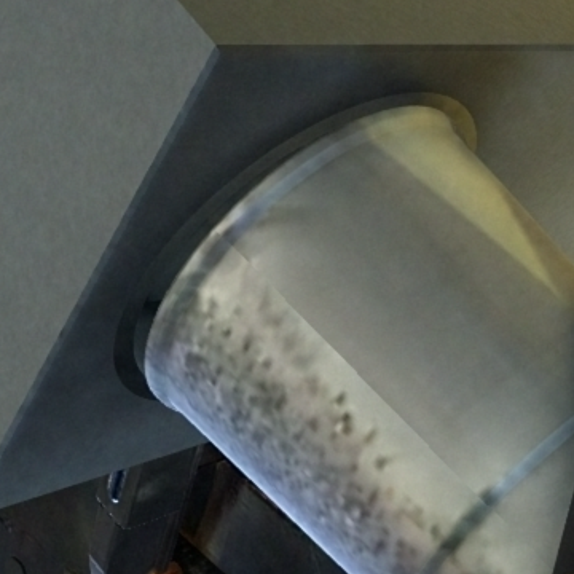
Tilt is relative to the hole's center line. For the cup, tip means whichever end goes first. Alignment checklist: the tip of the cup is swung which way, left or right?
left
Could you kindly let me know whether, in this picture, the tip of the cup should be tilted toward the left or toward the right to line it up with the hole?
The tip should be tilted toward the right.
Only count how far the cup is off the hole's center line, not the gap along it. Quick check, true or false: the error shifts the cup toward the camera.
True
